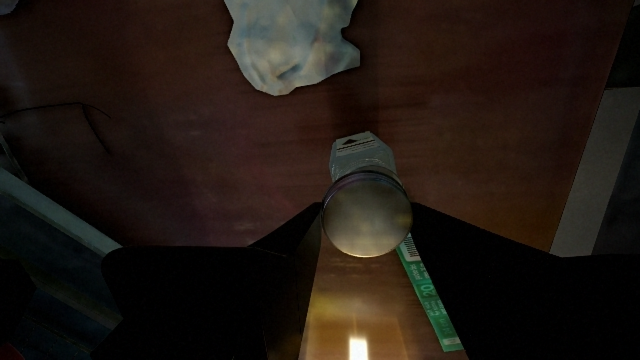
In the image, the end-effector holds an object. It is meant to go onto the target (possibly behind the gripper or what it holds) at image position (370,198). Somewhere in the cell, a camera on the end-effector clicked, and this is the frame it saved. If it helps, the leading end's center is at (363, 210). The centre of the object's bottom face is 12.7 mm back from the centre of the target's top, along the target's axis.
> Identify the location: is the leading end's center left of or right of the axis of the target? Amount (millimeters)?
left, 5.2 mm
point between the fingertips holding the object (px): (359, 212)
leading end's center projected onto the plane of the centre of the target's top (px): (361, 199)
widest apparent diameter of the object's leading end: 88 px
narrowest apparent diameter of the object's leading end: 76 px
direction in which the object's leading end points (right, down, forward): [0.08, -0.35, 0.93]
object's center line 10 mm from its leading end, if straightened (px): (366, 220)
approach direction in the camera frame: [0.08, -0.35, 0.93]
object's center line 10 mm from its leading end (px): (366, 220)
